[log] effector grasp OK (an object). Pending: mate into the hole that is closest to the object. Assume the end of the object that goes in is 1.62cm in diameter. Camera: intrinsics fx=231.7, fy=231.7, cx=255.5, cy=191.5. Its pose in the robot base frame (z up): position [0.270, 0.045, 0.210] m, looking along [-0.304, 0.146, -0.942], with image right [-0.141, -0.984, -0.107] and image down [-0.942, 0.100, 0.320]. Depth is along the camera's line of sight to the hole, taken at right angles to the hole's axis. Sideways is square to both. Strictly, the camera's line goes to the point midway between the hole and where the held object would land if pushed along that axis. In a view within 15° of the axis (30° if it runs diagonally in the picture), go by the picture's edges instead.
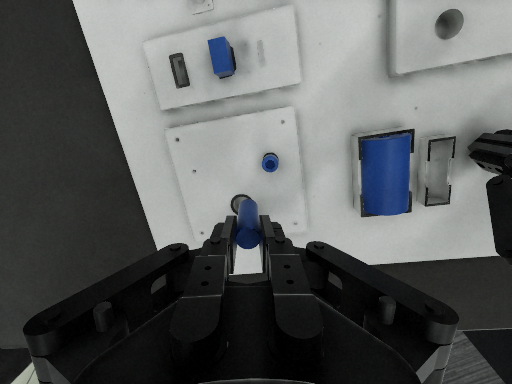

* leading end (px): (248, 207)
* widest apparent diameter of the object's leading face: 19 px
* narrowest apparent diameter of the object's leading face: 18 px
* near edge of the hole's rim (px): (245, 197)
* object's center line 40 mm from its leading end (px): (247, 230)
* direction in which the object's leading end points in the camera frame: [-0.02, -0.33, 0.94]
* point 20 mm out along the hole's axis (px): (238, 214)
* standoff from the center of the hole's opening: 15.5 mm
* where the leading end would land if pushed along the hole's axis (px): (250, 201)

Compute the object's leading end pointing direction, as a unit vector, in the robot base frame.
[0.03, 0.13, -0.99]

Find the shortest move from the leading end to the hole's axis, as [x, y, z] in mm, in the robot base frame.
[-3.5, 8.2, 0.0]

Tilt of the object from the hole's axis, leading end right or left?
left

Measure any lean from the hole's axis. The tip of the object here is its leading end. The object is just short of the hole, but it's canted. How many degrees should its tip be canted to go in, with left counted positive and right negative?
-7°

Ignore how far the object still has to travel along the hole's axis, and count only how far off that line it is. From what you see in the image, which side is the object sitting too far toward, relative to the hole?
The right

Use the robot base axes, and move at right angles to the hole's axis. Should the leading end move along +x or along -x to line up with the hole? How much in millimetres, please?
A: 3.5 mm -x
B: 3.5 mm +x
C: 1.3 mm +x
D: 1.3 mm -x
A

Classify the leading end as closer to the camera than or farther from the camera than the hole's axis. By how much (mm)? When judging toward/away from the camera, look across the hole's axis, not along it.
closer, 7.0 mm

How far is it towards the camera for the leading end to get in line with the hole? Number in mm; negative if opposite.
-7.0

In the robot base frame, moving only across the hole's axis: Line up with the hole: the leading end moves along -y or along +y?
+y
